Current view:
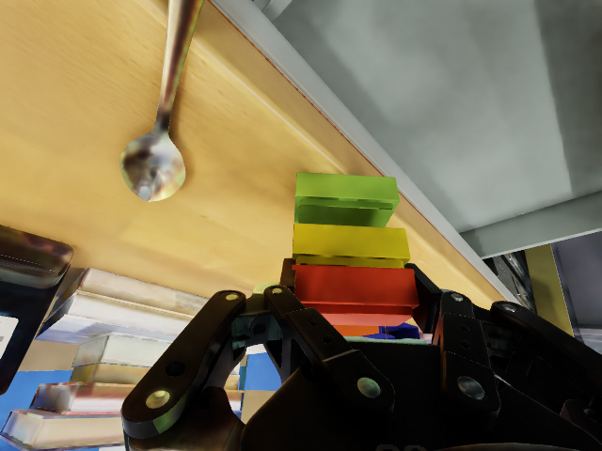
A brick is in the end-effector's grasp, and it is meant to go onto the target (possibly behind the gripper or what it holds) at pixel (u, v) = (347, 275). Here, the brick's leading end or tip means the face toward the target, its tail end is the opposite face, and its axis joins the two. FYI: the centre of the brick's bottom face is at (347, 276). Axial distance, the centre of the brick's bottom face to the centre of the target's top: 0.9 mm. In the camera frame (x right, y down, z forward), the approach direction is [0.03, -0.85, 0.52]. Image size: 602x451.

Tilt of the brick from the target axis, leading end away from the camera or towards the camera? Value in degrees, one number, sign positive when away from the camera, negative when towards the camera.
-1
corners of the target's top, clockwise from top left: (296, 263), (406, 268), (390, 285), (295, 281)
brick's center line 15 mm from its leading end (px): (349, 303)
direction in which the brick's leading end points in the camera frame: [0.02, -0.86, 0.51]
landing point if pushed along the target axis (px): (347, 275)
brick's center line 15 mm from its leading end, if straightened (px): (349, 303)
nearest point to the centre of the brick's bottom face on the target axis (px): (347, 277)
